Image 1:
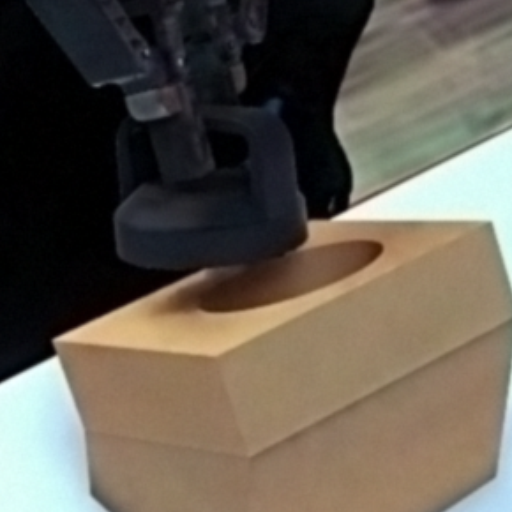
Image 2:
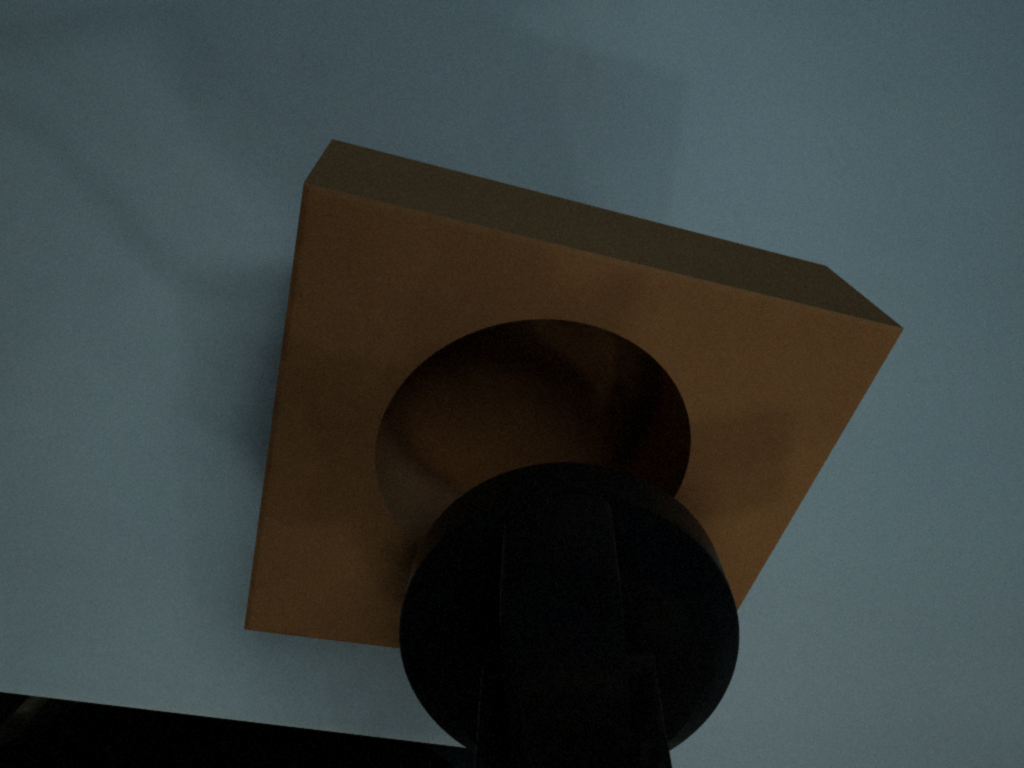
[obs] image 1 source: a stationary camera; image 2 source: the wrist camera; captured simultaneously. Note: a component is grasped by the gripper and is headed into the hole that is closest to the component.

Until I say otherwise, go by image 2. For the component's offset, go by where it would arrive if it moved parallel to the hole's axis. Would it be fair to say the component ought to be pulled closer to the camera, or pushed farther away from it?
pulled

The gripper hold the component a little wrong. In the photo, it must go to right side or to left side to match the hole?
Left side

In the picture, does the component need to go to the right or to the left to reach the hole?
It needs to go to the left.

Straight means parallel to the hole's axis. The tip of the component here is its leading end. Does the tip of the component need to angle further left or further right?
Further left

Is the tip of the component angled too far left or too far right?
Too far right

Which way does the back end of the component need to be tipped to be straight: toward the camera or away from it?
The back end needs to be tipped away from the camera.

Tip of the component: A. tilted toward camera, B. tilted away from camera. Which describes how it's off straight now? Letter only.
B

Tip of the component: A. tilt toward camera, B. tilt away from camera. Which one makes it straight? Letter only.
A
